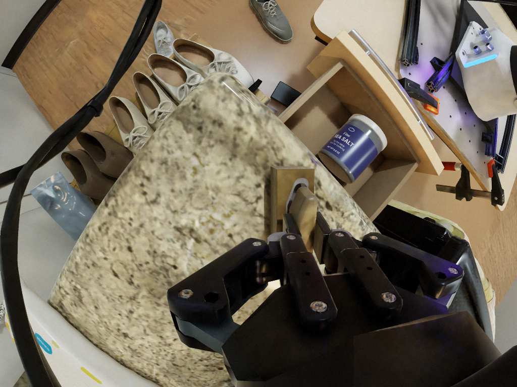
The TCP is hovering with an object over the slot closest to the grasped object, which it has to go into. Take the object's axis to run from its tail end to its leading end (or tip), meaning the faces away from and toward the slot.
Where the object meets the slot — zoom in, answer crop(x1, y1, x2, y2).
crop(250, 180, 370, 300)
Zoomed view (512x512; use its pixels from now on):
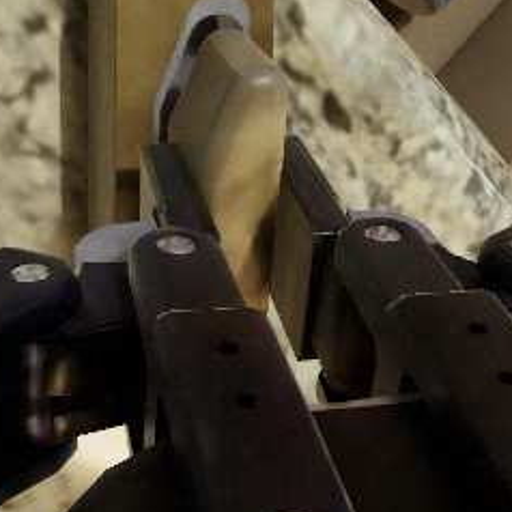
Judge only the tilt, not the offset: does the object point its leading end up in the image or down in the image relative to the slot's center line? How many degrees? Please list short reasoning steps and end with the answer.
Leading end at (200, 175)
20 mm back along its center line: (222, 223)
If it were straight, that would be at (231, 211)
The difference has a component of 11.8 px down in the image
At about 5.91 px/mm, that's 11.8 / 5.91 = 2.0 mm
Its tail end leans asin(2.0 / 20) = 6° that way, so its leading end points up in the image
So: 6° up
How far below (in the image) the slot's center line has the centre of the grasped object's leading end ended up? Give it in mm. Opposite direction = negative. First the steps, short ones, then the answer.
Leading end at (200, 175), slot at (197, 168)
Gap along the axis ≈ 3.0 mm
Pushed straight in, it lands at (196, 170)
Its miss has a component of 1.6 px down in the image
Scale that way ≈ 5.31 px/mm
Offset = 1.6 / 5.31 = 0.3 mm
So: 0.3
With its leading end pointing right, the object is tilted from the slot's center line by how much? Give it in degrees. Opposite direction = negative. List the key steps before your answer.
Leading end at (200, 175)
20 mm back along its center line: (222, 223)
If it were straight, that would be at (231, 211)
The difference has a component of 8.5 px left
At about 6.01 px/mm, that's 8.5 / 6.01 = 1.4 mm
Its tail end leans asin(1.4 / 20) = 4° that way, so its leading end points right
So: 4
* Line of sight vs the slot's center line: 22°
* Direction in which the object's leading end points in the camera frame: [-0.03, -0.28, 0.96]
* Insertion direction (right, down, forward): [-0.10, -0.18, 0.98]
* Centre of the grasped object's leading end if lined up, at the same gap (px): (202, 173)
